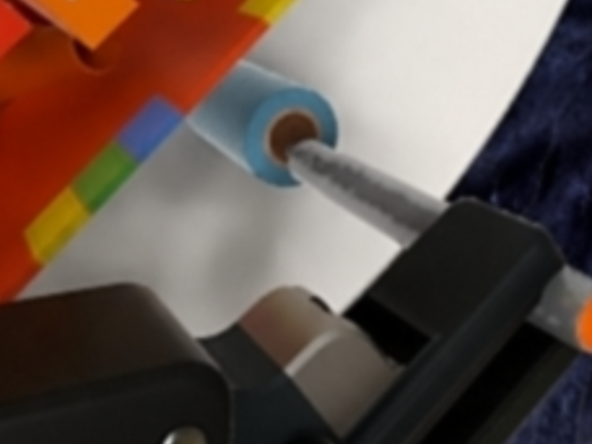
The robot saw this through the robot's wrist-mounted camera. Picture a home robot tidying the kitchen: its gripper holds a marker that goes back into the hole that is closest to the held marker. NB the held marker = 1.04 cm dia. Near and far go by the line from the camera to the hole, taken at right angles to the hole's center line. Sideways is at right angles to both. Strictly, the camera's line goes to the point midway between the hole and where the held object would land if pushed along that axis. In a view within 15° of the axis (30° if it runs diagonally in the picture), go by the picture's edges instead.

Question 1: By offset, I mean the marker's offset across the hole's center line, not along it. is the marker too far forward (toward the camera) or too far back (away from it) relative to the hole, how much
too far forward, 2.4 mm

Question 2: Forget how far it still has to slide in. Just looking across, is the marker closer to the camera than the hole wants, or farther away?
closer
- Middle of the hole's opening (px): (293, 138)
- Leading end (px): (288, 149)
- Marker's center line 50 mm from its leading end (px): (400, 211)
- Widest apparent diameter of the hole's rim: 52 px
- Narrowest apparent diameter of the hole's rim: 45 px
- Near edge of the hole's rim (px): (273, 126)
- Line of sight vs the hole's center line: 28°
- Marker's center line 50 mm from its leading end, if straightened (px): (399, 217)
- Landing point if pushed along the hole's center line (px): (279, 143)
